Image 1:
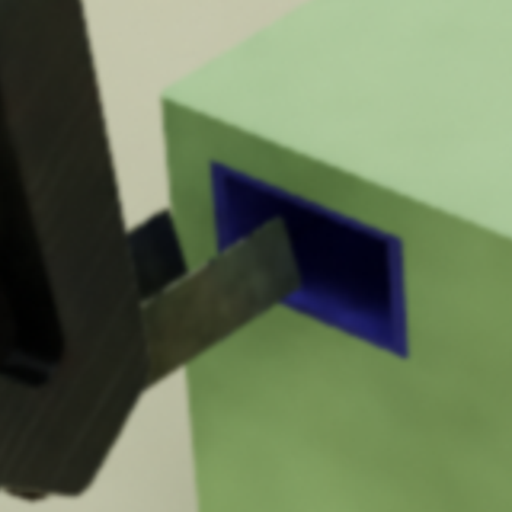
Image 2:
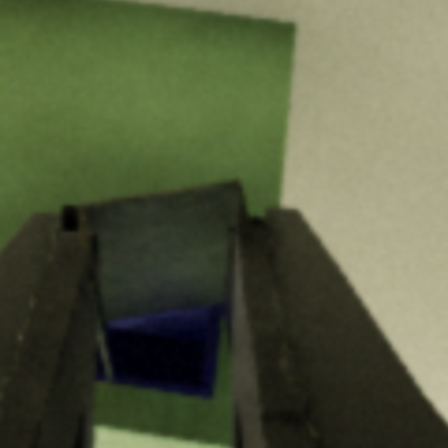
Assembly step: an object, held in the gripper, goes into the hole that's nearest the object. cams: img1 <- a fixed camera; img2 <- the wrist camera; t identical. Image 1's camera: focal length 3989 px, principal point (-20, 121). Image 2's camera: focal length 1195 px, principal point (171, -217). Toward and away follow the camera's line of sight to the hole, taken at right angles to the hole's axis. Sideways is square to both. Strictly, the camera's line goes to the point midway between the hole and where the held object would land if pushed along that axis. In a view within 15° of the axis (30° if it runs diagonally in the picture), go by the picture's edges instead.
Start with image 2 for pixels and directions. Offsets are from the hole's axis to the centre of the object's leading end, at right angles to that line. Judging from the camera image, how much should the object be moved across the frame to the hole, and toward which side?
4.0 mm toward the left
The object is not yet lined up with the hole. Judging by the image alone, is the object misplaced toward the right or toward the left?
Toward the right
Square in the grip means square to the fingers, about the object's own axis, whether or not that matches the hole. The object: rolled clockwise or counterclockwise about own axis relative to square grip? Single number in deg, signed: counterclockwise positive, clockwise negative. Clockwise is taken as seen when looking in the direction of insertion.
10
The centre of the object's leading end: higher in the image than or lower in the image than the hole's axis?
Lower
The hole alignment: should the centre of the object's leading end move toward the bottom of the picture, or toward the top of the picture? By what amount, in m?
Up, 0.0017 m
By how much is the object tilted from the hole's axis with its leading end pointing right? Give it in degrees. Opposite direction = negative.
0
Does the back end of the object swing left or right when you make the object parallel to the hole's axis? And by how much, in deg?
0°
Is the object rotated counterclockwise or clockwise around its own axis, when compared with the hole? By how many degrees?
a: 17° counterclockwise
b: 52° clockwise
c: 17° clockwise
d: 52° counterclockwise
a
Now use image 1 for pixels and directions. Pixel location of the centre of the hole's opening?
(308, 258)
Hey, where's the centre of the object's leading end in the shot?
(232, 247)
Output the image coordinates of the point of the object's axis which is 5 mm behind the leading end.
(185, 277)
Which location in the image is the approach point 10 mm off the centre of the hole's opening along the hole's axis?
(214, 321)
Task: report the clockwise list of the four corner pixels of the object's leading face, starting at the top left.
(164, 208), (282, 216), (303, 287), (185, 276)
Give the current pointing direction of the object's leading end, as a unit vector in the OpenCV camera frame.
[0.70, -0.41, 0.58]
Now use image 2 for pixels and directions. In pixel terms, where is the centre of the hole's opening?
(127, 327)
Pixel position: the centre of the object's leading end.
(168, 338)
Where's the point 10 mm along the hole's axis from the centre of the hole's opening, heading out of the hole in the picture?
(124, 300)
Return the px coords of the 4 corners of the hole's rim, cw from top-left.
(59, 269), (211, 293), (199, 388), (41, 362)
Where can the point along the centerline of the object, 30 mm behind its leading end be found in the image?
(164, 244)
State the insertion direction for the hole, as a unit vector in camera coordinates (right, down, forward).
[0.00, 0.61, 0.79]
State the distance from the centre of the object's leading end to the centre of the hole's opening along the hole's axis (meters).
0.0033 m
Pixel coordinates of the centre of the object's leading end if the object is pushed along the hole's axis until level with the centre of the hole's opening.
(168, 346)
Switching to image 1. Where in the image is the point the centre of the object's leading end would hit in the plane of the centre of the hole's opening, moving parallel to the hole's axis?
(263, 227)
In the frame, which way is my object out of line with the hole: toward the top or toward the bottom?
top
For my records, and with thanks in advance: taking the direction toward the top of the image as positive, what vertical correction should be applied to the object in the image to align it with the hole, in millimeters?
-3.7 mm
